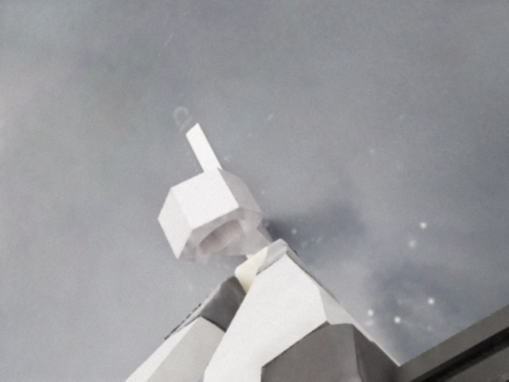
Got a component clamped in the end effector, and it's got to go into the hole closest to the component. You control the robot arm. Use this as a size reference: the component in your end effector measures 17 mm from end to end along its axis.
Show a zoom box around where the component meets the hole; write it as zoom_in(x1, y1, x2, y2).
zoom_in(140, 130, 310, 300)
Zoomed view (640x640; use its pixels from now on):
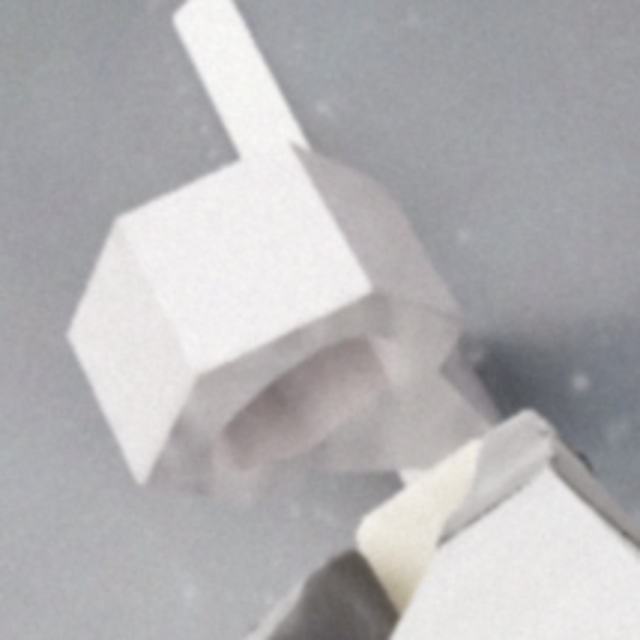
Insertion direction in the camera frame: [-0.46, -0.75, 0.48]
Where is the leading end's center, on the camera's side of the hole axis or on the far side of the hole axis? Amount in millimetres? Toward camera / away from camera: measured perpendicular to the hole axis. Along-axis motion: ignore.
Camera's side, 9.9 mm
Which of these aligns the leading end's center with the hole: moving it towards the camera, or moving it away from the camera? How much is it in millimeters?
Away, 9.9 mm
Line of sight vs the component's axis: 81°
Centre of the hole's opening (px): [306, 404]
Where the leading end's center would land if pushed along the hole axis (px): [341, 327]
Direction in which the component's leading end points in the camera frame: [-0.52, -0.82, 0.26]
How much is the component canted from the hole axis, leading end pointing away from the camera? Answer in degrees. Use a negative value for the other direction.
-13
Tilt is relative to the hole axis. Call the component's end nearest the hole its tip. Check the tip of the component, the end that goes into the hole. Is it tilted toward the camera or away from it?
Toward the camera
